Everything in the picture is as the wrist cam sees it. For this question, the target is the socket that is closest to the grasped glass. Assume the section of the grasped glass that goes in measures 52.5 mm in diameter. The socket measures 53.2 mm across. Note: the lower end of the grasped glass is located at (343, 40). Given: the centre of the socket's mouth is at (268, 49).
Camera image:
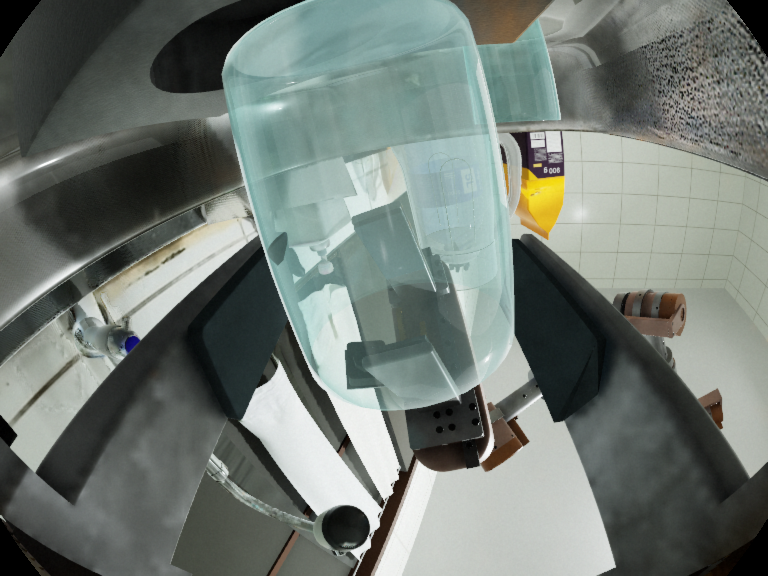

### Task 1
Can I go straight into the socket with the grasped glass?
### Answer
Not yet. Shift the grasped glass 16.0 mm left and 5.4 mm away from the camera. Then slide it straight in.
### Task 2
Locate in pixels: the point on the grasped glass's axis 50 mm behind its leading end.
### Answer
(392, 256)
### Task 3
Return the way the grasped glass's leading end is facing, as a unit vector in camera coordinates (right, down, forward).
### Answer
[-0.21, -0.87, -0.45]
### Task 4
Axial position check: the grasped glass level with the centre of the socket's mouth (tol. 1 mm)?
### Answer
no
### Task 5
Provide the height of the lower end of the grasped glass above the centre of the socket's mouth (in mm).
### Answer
4.3 mm
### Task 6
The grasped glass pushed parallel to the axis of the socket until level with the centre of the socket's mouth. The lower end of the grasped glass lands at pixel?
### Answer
(339, 23)
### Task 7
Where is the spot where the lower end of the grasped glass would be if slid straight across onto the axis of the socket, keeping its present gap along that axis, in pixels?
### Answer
(271, 65)
